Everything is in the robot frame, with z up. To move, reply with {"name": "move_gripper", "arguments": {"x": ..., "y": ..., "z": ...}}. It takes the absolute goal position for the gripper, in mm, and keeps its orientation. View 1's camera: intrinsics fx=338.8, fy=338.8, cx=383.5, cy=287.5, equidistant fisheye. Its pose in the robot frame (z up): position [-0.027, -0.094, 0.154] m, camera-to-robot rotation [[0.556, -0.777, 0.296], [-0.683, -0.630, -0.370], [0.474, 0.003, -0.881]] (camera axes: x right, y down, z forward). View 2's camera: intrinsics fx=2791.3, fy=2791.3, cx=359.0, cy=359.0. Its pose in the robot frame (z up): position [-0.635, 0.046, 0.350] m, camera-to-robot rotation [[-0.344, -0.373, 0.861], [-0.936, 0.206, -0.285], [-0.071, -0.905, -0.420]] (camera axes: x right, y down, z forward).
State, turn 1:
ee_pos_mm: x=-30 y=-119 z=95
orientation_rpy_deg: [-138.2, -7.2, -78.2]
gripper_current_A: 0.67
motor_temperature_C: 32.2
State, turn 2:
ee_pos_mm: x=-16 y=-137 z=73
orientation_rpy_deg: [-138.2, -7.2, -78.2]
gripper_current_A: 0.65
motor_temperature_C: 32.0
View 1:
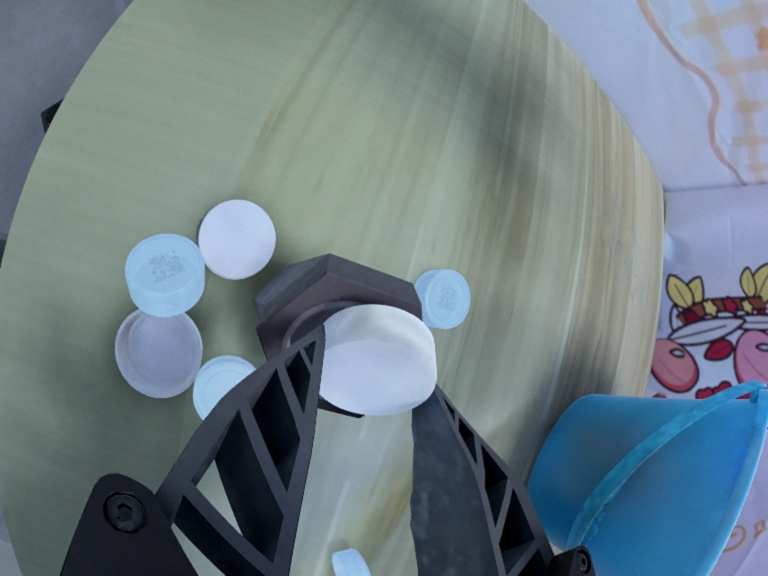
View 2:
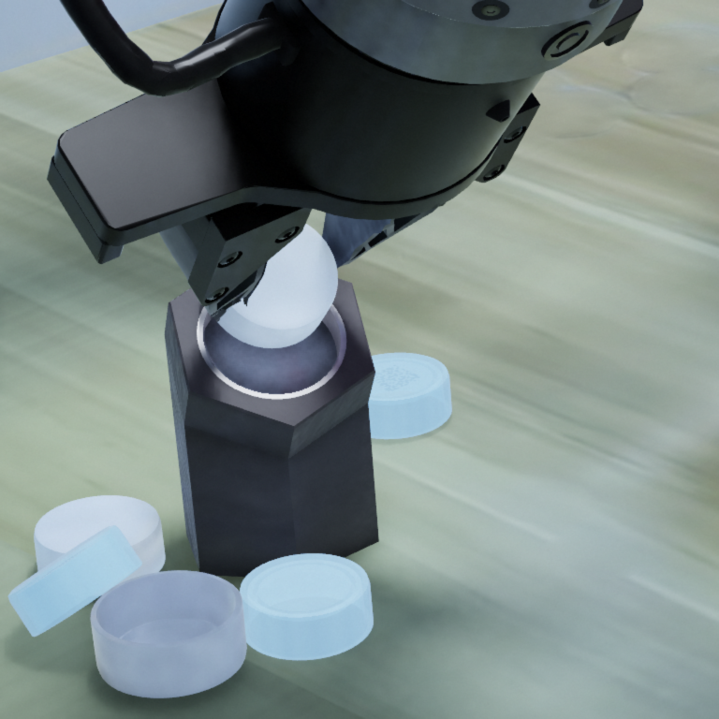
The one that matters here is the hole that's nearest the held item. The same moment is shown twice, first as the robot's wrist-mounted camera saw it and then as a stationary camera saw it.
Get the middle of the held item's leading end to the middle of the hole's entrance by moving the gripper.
{"name": "move_gripper", "arguments": {"x": -22, "y": -136, "z": 63}}
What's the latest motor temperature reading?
32.0 C
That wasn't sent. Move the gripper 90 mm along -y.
{"name": "move_gripper", "arguments": {"x": -16, "y": -227, "z": 73}}
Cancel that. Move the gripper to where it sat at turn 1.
{"name": "move_gripper", "arguments": {"x": -30, "y": -119, "z": 95}}
